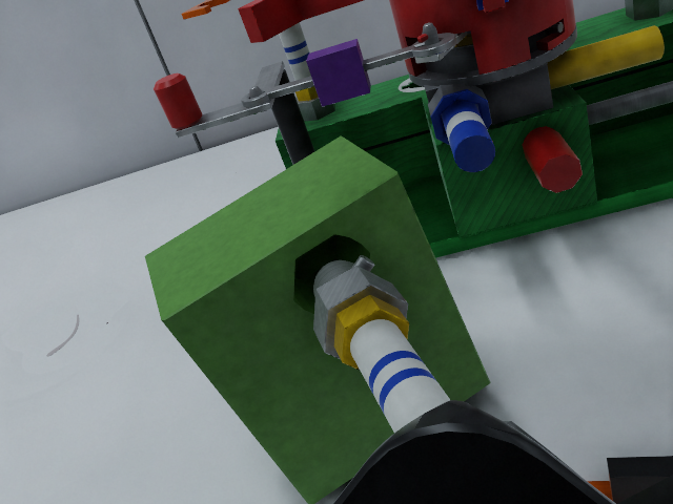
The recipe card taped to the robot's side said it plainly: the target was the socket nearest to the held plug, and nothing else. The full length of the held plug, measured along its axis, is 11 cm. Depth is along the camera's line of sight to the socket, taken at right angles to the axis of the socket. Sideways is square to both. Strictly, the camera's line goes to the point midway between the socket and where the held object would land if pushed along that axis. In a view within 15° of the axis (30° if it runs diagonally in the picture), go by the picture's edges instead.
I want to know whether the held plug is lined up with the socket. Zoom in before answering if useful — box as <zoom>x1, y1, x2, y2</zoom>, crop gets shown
<zoom>280, 210, 530, 460</zoom>
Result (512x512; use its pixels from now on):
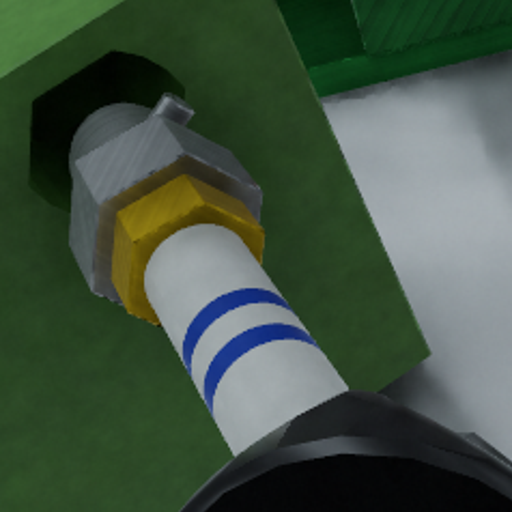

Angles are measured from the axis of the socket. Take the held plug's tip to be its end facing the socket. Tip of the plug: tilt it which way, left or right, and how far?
4° to the left

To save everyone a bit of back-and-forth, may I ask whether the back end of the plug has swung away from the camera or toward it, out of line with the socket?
Toward

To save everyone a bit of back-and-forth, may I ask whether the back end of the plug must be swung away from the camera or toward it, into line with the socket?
Away
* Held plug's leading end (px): (117, 146)
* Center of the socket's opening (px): (107, 136)
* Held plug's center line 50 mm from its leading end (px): (239, 340)
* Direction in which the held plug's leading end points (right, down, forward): [-0.27, -0.39, 0.88]
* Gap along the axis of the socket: 3.2 mm
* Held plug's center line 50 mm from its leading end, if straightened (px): (276, 336)
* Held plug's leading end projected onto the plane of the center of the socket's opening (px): (109, 137)
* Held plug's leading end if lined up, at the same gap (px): (115, 146)
